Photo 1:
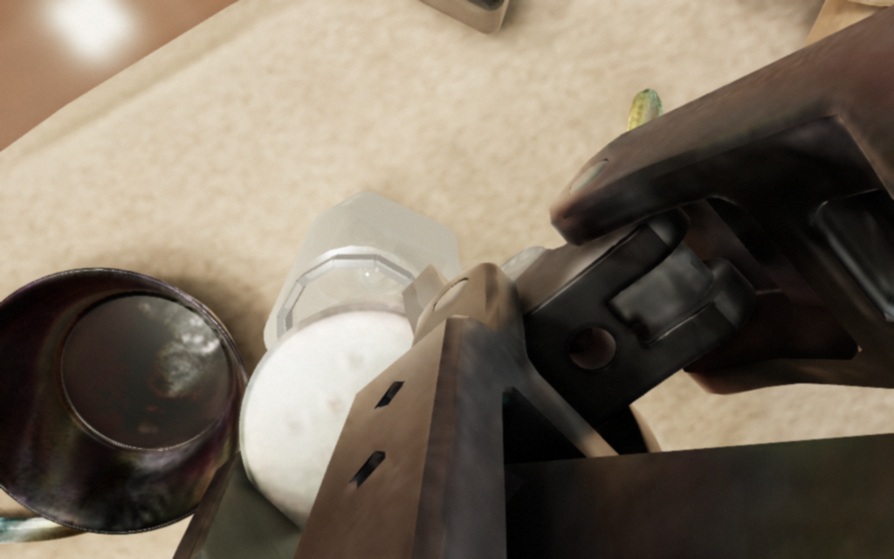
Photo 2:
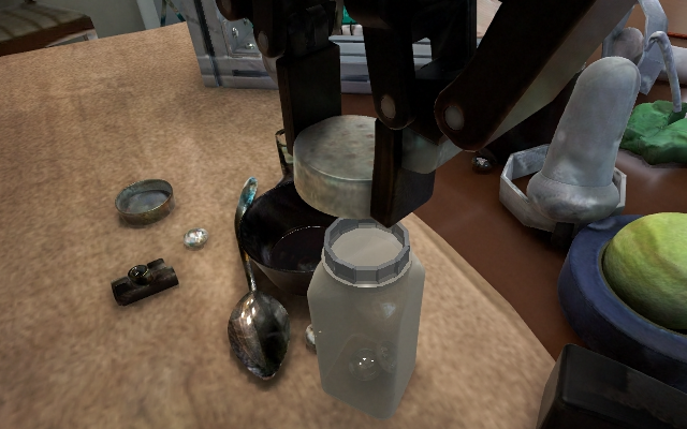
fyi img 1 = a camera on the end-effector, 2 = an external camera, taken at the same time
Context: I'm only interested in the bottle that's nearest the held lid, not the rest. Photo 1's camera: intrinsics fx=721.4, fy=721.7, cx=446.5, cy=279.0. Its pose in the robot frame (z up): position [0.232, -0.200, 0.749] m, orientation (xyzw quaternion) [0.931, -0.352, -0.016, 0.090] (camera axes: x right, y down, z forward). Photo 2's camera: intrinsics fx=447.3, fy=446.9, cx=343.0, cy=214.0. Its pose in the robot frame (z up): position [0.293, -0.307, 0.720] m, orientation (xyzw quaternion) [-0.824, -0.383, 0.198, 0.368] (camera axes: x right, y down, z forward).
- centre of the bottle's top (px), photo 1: [355, 336]
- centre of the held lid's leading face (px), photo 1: [373, 407]
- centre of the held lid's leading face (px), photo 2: [352, 182]
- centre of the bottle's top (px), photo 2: [366, 238]
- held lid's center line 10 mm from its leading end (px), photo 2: [354, 158]
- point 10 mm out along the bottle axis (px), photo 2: [366, 219]
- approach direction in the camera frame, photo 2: [0.04, 0.76, 0.65]
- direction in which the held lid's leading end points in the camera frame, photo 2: [-0.05, 0.75, 0.66]
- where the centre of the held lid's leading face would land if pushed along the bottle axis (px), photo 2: [355, 248]
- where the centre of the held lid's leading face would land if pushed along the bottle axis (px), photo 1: [383, 355]

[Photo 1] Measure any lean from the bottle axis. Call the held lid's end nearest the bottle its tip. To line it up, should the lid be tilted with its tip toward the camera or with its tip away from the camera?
Tilt it 5.5° with its tip toward the camera.

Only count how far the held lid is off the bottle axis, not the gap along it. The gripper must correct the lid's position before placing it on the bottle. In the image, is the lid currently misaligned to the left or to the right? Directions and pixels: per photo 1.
To the right

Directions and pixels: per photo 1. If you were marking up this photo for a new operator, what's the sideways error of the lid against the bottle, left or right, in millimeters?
Right, 7.1 mm

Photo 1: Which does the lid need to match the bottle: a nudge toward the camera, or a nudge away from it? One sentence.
It needs a nudge toward the camera.

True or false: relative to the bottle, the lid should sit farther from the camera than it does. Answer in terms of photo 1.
False

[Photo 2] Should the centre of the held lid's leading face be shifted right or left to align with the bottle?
right

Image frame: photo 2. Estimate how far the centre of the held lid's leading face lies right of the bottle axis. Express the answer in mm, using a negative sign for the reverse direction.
-4.6

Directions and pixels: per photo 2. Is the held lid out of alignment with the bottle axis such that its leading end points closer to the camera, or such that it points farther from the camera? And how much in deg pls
0.5° farther
